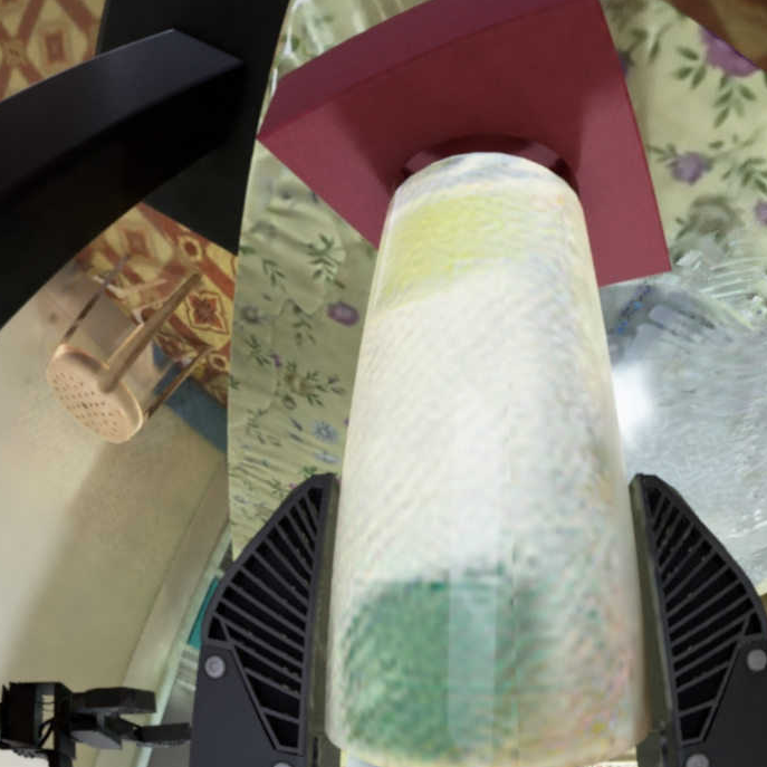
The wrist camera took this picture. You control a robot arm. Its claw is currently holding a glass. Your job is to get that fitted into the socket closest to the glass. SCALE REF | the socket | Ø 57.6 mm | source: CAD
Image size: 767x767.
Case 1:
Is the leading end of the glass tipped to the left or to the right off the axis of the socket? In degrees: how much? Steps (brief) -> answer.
Leading end at [485, 218]
50 mm back along its center line: [484, 381]
If it were straight, that would be at [491, 382]
The difference has a component of 7.2 px to the left
At about 4.19 px/mm, that's 7.2 / 4.19 = 1.7 mm
Its tail end leans asin(1.7 / 50) = 2° that way, so its leading end points to the right
Final answer: right, 2°
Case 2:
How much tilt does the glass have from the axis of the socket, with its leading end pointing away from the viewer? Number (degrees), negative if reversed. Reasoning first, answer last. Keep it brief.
If it were straight, the glass would be seen about 50° from end-on
It's seen about 50° from end-on
Its tail end leans 50 - 50 = 0°
Final answer: 0
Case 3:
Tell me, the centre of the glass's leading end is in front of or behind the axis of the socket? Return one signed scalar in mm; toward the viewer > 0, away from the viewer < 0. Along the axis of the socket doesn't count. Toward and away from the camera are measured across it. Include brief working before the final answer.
Leading end at [485, 218], socket at [485, 204]
Gap along the axis ≈ 10.4 mm
Pushed straight in, it lands at [484, 192]
Its miss has a component of 12.0 px toward the viewer
Scale that way ≈ 2.18 px/mm
Offset = 12.0 / 2.18 = 5.5 mm
Final answer: 5.5
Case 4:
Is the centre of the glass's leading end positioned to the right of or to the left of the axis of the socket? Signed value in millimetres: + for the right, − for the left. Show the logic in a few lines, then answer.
Leading end at [485, 218], socket at [485, 204]
Gap along the axis ≈ 10.4 mm
Pushed straight in, it lands at [484, 192]
Its miss has a component of 0.8 px to the left
Scale that way ≈ 3.32 px/mm
Offset = 0.8 / 3.32 = 0.2 mm
Final answer: -0.2
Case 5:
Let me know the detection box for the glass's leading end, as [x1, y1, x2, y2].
[392, 150, 577, 270]
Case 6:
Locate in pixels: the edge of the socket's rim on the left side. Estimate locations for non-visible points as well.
[391, 209]
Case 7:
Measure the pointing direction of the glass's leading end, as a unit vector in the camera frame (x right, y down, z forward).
[-0.02, -0.91, 0.41]
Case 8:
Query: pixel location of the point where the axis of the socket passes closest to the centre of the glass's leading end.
[486, 230]
